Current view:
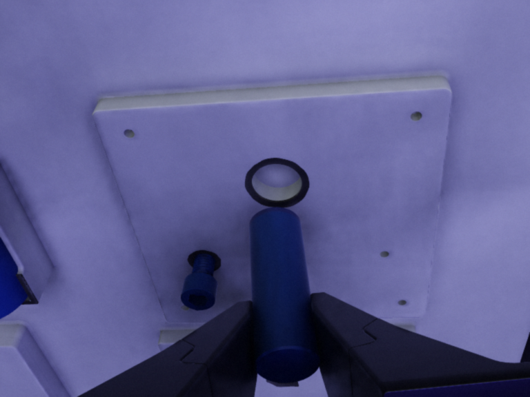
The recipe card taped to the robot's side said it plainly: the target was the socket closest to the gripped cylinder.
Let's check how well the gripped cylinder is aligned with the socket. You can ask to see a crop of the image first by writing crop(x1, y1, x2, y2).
crop(160, 90, 450, 380)
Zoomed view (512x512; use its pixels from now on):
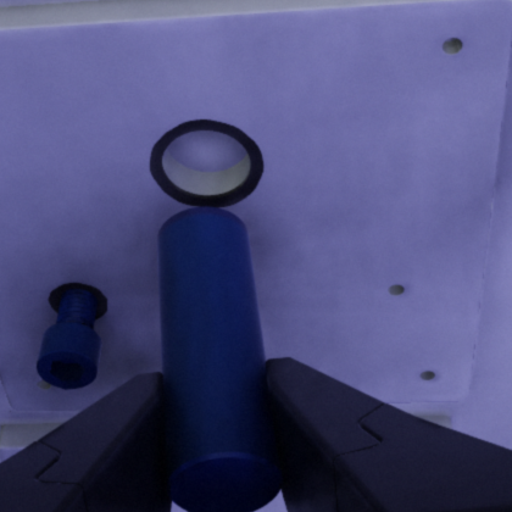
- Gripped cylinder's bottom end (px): (202, 238)
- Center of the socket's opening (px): (206, 165)
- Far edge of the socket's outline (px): (204, 198)
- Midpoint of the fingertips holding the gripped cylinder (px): (226, 385)
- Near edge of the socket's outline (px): (208, 130)
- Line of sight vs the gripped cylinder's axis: 44°
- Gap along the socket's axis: 22.5 mm
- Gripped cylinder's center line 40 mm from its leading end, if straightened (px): (191, 430)
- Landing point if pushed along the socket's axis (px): (207, 156)
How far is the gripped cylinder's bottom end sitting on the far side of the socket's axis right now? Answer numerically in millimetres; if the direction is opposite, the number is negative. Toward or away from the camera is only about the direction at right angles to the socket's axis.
-2.2
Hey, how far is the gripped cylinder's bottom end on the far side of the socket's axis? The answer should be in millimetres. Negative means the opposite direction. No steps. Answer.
-2.2
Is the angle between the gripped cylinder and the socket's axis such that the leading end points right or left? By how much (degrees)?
Left, 6°
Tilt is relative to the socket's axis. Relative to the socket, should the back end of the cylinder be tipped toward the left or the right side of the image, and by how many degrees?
Toward the left side, 6 degrees
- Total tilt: 6°
